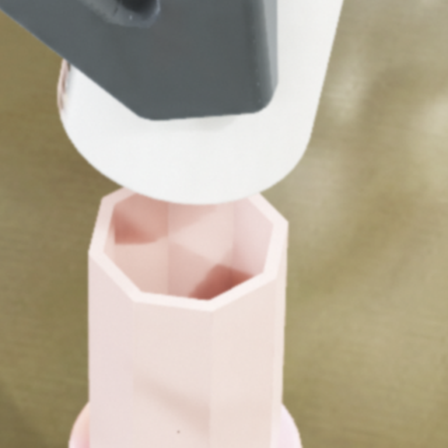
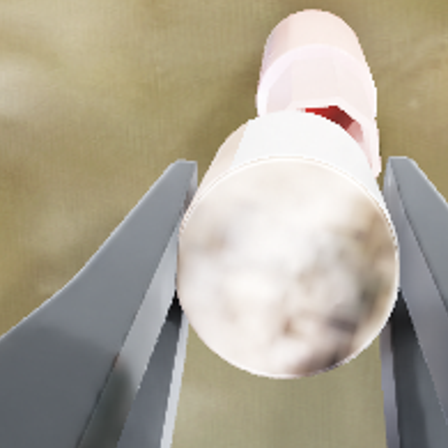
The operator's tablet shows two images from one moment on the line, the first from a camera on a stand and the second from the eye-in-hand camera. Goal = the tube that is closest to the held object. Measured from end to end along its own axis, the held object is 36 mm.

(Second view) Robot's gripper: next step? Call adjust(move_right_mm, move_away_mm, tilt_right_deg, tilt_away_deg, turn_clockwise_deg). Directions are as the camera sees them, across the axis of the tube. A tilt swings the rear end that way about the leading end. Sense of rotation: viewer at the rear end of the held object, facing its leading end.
adjust(5.4, -1.9, 0, 8, 0)
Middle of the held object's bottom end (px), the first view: [183, 112]
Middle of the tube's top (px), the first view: [188, 238]
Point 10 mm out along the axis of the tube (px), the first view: [189, 169]
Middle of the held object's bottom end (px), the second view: [290, 193]
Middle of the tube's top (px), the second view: [321, 153]
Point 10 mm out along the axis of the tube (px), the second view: [324, 174]
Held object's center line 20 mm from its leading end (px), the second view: [288, 229]
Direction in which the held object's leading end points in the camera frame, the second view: [0.03, -0.03, 1.00]
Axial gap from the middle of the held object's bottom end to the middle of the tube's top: 12.5 mm
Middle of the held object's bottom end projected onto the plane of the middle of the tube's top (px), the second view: [290, 165]
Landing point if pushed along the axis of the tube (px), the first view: [182, 198]
